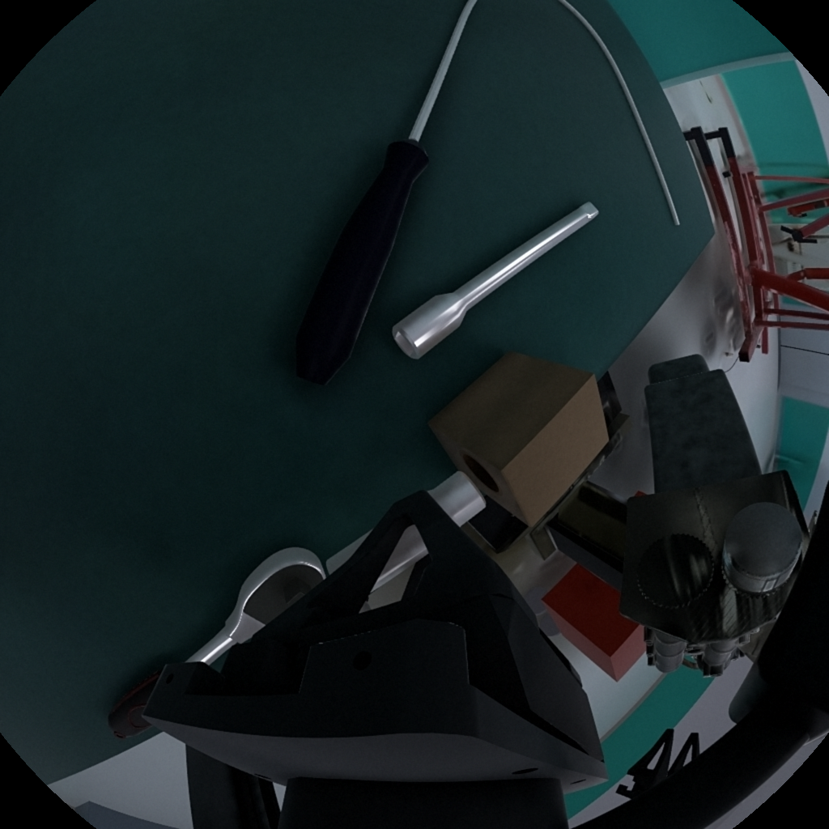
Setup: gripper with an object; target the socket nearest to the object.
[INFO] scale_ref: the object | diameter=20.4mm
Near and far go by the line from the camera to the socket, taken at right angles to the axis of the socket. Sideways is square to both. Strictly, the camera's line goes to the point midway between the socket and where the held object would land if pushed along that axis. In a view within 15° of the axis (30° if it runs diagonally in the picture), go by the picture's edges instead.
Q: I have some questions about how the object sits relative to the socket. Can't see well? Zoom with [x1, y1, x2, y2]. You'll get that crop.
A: [350, 390, 540, 580]
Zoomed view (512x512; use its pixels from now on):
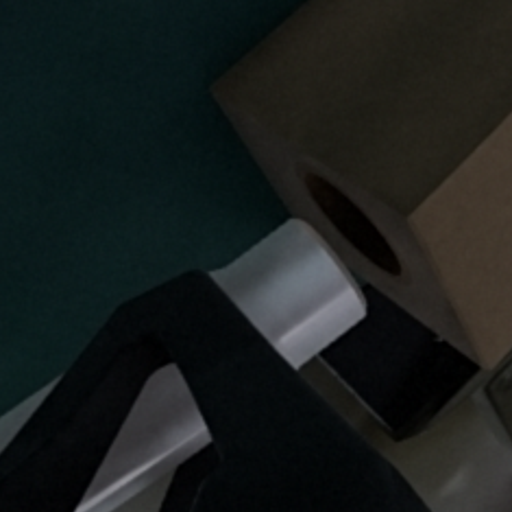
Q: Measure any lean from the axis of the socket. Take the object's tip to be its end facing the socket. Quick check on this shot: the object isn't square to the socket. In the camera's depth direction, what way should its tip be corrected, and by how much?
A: Away from the camera, 2°
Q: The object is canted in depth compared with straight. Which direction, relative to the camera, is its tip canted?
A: Toward the camera
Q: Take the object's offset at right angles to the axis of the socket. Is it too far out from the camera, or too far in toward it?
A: Too far in toward the camera, 7 mm.
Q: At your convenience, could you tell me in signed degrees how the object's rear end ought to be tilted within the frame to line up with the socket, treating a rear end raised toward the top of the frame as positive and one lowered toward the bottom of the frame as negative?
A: -6°
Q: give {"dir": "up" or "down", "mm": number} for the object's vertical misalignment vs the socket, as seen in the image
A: {"dir": "down", "mm": 2}
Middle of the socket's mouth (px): (352, 224)
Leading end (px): (332, 263)
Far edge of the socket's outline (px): (342, 234)
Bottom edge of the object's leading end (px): (369, 312)
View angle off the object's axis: 82°
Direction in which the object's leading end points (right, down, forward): [0.81, -0.57, 0.13]
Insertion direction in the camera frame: [0.75, -0.64, 0.18]
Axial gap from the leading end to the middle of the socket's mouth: 0.8 cm
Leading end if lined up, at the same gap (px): (317, 257)
